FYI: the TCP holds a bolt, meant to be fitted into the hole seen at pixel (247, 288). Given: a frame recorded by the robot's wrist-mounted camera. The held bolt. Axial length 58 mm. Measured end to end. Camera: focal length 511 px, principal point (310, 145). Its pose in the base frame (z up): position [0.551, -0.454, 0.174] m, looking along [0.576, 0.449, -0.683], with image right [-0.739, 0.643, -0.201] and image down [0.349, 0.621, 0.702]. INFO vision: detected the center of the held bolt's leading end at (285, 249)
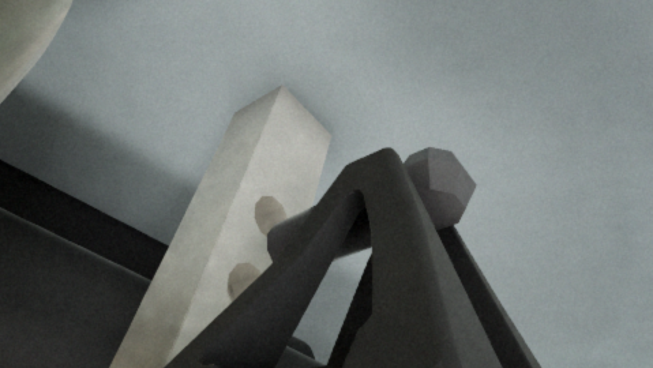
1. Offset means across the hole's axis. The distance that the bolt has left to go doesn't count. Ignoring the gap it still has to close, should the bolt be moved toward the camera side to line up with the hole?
No
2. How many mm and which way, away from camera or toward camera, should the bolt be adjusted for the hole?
10.7 mm away from the camera.
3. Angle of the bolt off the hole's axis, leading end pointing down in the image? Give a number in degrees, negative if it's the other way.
3
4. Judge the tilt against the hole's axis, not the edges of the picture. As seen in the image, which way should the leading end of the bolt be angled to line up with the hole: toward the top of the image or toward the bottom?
top
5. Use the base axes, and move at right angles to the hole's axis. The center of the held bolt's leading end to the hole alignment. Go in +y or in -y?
+y
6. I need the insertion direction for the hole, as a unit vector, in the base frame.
[1.00, 0.00, 0.00]
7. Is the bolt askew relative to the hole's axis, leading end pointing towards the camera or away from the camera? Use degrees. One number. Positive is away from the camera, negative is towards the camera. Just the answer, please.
-3
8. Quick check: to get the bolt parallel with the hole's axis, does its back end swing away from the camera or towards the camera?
Towards
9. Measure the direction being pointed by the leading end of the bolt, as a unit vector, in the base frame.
[1.00, 0.00, 0.08]
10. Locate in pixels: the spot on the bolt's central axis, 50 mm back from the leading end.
(438, 187)
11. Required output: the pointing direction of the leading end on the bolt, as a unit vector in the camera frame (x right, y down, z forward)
[-0.75, 0.40, 0.52]
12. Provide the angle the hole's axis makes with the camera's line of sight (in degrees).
43°
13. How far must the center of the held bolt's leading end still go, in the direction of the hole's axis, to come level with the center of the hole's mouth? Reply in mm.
31.2 mm
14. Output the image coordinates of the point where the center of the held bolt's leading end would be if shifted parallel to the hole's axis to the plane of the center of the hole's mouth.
(217, 271)
